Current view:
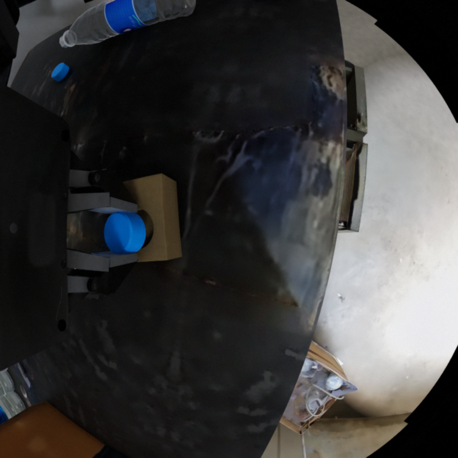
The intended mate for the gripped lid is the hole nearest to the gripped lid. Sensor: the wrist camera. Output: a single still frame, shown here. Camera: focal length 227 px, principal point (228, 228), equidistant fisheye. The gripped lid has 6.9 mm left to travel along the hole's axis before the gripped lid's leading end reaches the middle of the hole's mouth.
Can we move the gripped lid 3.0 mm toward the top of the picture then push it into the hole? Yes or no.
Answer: No. Swing the gripped lid's tail end 8.5 degrees to the near side, pivoting on its leading end. Then make that move, and guide it straight in.
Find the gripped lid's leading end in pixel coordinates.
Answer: (130, 232)
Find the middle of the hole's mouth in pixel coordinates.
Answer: (136, 228)
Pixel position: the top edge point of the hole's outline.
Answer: (137, 208)
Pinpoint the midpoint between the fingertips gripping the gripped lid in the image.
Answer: (121, 232)
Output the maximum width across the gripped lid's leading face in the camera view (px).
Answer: 40
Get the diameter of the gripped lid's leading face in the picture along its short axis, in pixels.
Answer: 29
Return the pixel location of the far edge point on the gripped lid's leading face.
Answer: (117, 232)
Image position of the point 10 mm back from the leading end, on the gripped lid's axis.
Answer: (121, 232)
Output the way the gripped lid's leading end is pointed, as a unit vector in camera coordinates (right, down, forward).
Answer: [0.31, 0.01, 0.95]
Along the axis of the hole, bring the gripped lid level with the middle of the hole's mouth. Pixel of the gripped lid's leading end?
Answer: (135, 232)
